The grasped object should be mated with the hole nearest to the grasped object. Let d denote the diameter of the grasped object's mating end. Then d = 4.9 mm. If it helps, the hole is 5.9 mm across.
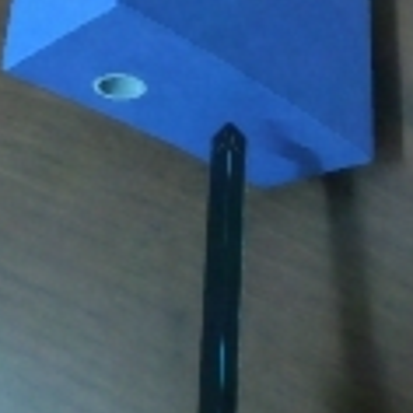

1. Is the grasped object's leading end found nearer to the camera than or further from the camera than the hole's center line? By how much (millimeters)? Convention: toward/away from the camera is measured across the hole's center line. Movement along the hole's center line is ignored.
Further, 0.4 mm
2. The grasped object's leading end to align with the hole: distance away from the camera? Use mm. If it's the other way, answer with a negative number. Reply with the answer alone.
-0.4
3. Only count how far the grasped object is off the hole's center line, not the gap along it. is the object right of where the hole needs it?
yes
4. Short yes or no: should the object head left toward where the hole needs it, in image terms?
Yes
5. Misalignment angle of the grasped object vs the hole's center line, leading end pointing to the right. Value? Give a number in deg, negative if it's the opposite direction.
+0.7
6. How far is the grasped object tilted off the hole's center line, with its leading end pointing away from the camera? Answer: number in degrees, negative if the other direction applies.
+7.6
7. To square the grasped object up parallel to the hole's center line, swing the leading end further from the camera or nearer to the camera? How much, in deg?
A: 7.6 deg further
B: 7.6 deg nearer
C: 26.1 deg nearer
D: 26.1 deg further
B
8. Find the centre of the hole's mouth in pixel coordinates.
(119, 87)
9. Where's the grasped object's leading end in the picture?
(229, 124)
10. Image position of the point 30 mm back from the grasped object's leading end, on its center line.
(221, 322)
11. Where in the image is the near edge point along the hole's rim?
(118, 76)
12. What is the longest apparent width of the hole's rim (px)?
43 px
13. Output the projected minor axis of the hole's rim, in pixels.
20 px
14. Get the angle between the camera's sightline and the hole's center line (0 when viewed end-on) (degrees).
60.7 deg
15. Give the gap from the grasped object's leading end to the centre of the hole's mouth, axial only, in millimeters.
4.9 mm
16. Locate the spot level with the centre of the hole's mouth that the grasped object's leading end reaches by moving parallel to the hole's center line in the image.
(231, 94)
